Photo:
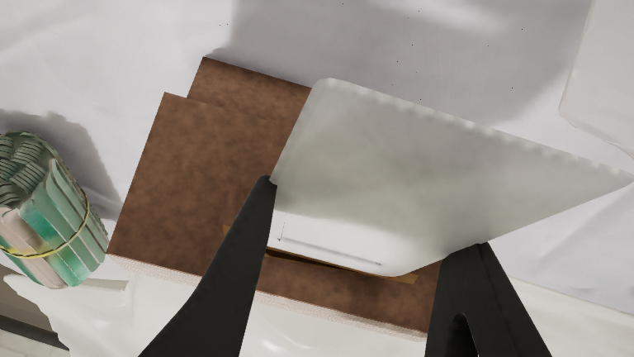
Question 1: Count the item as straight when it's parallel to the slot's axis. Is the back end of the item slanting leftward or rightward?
It slants rightward.

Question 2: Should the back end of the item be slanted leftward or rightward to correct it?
It should be slanted leftward.

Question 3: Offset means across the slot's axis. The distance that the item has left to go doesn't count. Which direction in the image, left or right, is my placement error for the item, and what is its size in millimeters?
Left, 1.8 mm

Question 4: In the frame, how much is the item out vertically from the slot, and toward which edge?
0.9 mm, toward the bottom edge
